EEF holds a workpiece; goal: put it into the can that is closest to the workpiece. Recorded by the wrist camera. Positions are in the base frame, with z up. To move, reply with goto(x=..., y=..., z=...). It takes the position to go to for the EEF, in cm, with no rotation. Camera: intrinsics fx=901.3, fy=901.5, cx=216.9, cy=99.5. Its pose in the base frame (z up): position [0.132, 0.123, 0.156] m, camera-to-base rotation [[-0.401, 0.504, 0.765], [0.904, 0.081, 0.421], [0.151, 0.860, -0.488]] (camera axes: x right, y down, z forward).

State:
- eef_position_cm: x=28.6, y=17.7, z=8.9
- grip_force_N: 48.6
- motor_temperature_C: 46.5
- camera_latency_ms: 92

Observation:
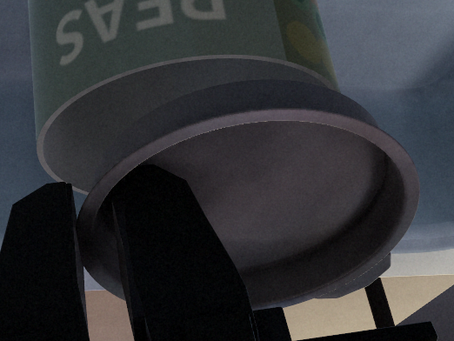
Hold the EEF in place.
goto(x=28.6, y=17.7, z=8.9)
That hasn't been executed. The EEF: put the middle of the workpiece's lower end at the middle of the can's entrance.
goto(x=28.9, y=17.0, z=7.7)
